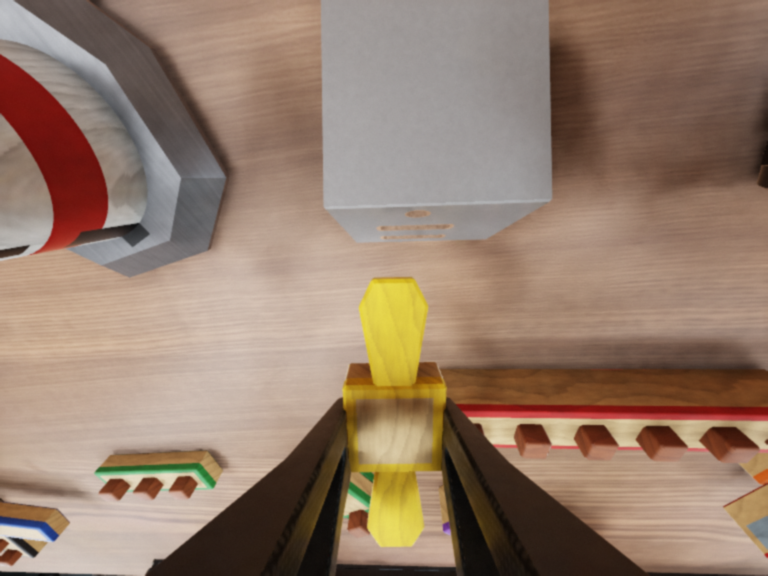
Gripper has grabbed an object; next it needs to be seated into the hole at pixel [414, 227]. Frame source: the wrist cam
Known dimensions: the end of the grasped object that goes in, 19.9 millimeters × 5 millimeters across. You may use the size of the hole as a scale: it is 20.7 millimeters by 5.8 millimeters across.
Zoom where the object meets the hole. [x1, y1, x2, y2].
[150, 126, 600, 576]
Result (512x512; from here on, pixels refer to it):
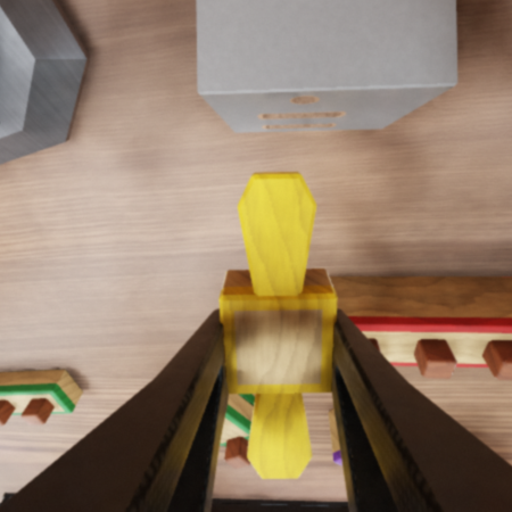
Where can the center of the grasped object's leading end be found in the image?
(276, 173)
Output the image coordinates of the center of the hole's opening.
(301, 115)
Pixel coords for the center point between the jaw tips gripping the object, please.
(278, 326)
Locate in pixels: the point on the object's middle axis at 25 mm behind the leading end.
(277, 265)
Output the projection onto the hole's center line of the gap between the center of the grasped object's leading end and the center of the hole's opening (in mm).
15.4 mm
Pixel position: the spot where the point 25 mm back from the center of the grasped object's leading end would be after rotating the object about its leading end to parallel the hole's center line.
(277, 273)
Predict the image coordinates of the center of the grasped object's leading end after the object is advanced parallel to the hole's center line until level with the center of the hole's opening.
(275, 111)
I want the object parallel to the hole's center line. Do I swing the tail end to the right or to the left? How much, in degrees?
right, 1°
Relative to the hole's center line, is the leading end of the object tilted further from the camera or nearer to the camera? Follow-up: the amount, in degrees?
nearer, 13°
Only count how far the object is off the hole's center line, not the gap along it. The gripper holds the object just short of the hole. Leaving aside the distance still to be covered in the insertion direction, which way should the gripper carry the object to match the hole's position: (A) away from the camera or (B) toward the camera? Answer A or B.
A
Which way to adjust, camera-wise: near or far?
Far.
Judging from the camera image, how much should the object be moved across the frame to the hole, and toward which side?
6.6 mm toward the right
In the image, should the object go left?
No
